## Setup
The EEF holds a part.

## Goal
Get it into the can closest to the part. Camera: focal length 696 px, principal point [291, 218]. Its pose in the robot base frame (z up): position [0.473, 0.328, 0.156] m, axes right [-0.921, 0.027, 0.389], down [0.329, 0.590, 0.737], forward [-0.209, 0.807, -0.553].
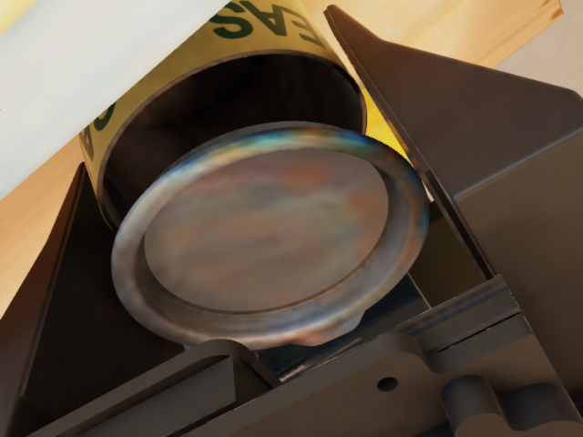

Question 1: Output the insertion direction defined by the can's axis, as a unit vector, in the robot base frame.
[0.00, 0.00, -1.00]
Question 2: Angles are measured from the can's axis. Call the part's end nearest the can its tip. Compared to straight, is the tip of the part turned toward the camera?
No
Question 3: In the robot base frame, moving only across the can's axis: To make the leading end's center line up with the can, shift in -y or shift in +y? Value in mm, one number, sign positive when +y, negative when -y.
-1.7
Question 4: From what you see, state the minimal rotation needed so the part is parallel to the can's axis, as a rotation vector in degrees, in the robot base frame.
[-7, -9, 0]
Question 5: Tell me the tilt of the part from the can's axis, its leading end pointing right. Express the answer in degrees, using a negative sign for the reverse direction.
7
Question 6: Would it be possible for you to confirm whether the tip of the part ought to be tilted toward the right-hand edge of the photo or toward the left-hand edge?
It ought to be tilted toward the left-hand edge.
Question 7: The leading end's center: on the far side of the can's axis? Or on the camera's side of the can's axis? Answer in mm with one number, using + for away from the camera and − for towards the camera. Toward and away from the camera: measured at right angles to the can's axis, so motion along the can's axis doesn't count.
1.6
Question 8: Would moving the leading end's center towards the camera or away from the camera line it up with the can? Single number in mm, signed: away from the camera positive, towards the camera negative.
-1.6
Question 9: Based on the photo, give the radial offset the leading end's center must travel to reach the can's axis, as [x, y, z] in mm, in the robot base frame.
[-0.1, -1.7, 0.0]
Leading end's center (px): [268, 228]
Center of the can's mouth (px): [240, 167]
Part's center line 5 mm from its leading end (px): [273, 245]
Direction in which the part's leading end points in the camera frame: [-0.24, -0.71, 0.67]
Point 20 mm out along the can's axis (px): [272, 232]
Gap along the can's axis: 17.5 mm
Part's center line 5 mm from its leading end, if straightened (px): [277, 246]
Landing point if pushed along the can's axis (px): [240, 171]
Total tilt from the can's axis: 11 degrees
